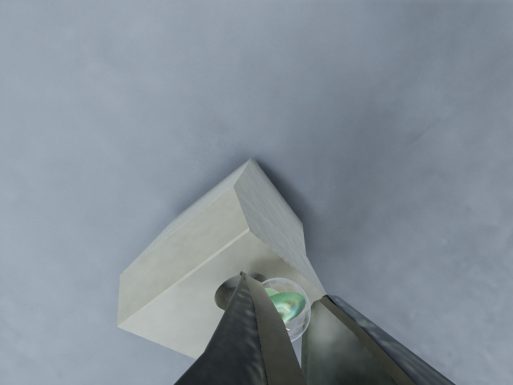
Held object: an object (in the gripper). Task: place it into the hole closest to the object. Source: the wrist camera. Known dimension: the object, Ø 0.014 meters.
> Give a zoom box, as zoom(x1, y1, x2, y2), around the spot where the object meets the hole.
zoom(160, 185, 360, 385)
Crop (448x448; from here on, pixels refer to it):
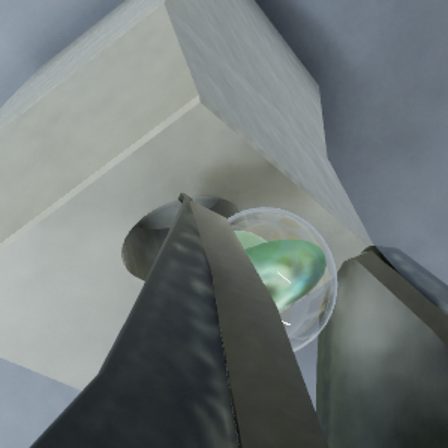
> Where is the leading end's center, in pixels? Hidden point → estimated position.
(245,222)
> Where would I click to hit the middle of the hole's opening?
(186,242)
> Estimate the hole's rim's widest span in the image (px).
131
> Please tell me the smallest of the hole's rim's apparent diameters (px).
81
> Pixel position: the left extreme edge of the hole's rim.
(123,264)
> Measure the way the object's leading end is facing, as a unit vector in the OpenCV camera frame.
[-0.26, -0.62, 0.74]
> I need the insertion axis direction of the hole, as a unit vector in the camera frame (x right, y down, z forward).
[-0.26, -0.57, 0.78]
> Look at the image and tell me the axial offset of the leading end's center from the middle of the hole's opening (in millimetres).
5
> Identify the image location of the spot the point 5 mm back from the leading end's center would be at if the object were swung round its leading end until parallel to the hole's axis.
(260,261)
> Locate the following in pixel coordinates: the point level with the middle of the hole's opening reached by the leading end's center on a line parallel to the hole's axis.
(233,190)
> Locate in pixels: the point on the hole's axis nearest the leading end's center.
(195,275)
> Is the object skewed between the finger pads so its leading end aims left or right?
Left
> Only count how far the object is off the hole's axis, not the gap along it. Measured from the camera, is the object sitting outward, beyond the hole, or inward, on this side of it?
Inward
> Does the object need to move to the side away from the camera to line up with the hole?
Yes
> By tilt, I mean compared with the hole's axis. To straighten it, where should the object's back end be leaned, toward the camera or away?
It should be leaned toward the camera.
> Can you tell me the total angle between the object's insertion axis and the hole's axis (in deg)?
3.6
